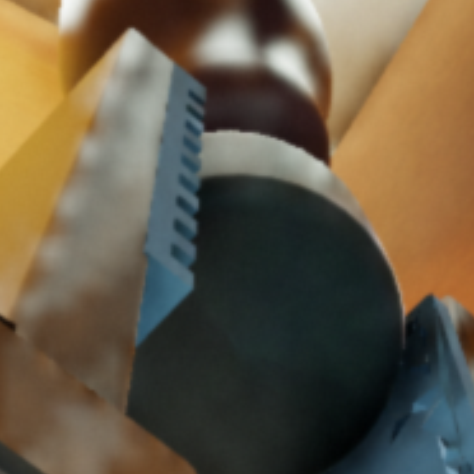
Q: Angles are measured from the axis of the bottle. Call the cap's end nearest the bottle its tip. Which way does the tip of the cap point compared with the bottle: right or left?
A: Right

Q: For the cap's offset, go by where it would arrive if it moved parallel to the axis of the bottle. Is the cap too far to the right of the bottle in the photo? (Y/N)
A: N

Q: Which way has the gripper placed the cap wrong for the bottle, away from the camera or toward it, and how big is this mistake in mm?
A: Toward the camera, 3.2 mm.

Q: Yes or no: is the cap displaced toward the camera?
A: Yes

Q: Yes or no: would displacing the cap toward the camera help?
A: No
